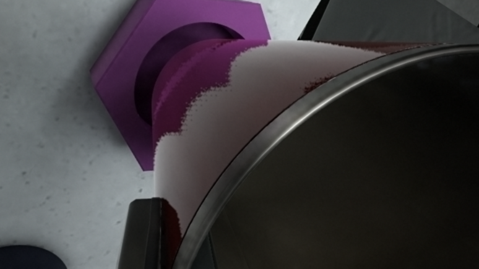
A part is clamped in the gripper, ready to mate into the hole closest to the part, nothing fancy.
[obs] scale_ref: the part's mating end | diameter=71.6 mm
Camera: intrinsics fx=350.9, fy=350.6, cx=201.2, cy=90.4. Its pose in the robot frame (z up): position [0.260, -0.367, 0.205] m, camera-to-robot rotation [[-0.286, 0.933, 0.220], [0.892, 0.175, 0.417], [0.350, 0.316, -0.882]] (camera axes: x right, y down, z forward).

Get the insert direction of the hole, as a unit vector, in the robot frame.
[0.00, 0.00, -1.00]

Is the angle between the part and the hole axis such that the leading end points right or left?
Right

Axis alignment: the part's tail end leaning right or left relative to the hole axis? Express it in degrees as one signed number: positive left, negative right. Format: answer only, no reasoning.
8.2

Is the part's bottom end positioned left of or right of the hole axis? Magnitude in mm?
Right, 5.7 mm

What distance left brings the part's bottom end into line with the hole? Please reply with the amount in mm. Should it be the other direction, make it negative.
5.7

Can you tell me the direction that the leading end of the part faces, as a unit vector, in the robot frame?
[0.07, 0.17, -0.98]

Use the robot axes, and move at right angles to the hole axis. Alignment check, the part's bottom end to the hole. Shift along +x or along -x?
-x

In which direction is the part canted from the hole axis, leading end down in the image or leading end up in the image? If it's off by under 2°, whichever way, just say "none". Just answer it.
Down

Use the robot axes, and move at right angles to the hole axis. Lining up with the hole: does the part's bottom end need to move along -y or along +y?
-y

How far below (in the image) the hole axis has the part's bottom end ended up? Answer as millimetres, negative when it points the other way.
6.0

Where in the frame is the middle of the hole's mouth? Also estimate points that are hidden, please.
[201, 89]

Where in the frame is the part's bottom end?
[215, 102]

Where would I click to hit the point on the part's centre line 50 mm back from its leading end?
[245, 132]

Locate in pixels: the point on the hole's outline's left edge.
[134, 97]

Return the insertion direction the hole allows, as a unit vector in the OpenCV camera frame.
[-0.35, -0.32, 0.88]

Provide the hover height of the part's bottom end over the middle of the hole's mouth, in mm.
6.7 mm

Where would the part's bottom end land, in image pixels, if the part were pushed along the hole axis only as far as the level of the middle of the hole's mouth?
[210, 98]
